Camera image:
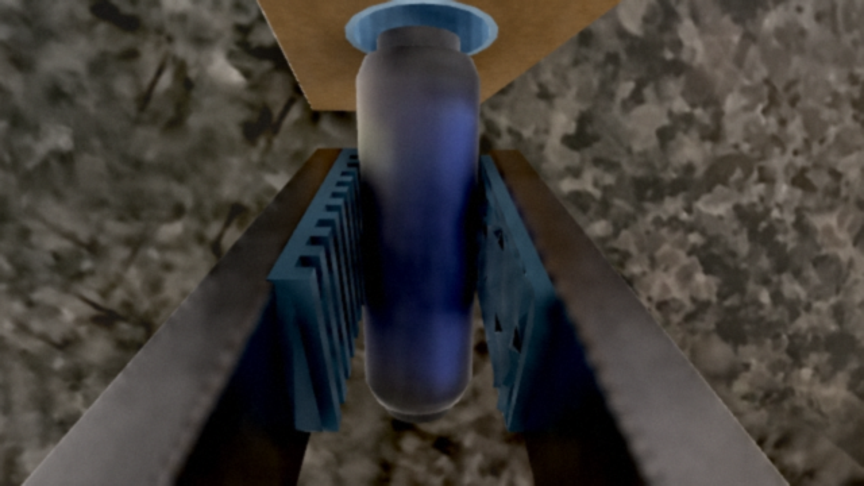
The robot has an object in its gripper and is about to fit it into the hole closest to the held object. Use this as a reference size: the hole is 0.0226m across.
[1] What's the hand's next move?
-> Tilt the object's rear end 4° closer to the camera, pivoting on its leading end. Shift the object 0.6 mm right. Then guide it straight in.
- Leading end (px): (418, 40)
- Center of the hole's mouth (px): (421, 37)
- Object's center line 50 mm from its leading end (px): (418, 318)
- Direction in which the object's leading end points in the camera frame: [0.01, -0.98, -0.20]
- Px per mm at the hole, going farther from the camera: 2.5

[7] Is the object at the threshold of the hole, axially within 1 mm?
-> Yes
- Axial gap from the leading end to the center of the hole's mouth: 0.5 mm
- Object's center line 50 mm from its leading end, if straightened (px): (423, 325)
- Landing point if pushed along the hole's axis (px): (418, 37)
